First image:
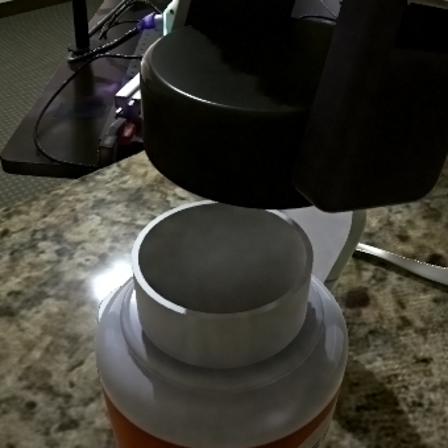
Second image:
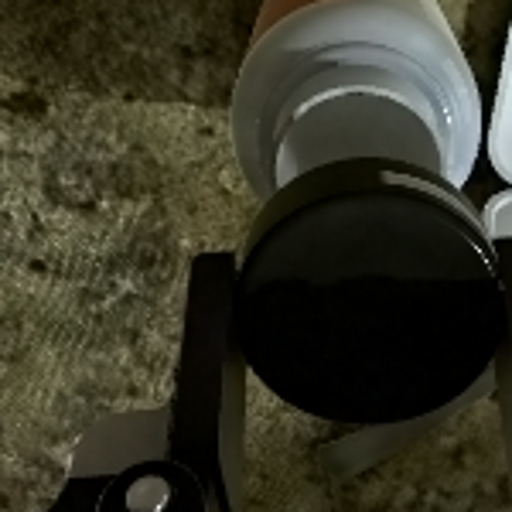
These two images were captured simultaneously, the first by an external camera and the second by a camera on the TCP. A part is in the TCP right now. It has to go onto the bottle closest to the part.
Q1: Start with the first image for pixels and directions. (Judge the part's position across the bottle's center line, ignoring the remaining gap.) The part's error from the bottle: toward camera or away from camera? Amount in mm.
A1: Away from camera, 4 mm.
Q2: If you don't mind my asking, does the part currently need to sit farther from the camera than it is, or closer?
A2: closer
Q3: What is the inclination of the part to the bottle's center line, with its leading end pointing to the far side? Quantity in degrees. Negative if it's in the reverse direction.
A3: -1
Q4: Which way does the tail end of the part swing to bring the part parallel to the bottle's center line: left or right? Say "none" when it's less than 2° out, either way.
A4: none
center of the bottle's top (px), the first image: (221, 252)
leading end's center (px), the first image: (267, 136)
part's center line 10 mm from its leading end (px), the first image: (270, 80)
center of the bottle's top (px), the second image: (358, 172)
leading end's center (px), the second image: (367, 272)
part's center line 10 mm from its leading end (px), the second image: (369, 305)
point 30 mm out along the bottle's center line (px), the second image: (363, 247)
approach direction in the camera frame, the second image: [-0.04, -0.43, 0.90]
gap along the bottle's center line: 22 mm
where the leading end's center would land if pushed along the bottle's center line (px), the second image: (364, 216)
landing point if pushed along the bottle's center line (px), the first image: (262, 236)
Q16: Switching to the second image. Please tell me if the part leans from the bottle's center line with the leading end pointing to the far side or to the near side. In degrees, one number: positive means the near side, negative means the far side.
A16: 2
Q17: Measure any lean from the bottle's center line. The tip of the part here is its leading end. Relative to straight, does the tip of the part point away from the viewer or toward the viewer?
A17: toward
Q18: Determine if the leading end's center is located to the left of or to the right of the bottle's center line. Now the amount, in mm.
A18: 0 mm
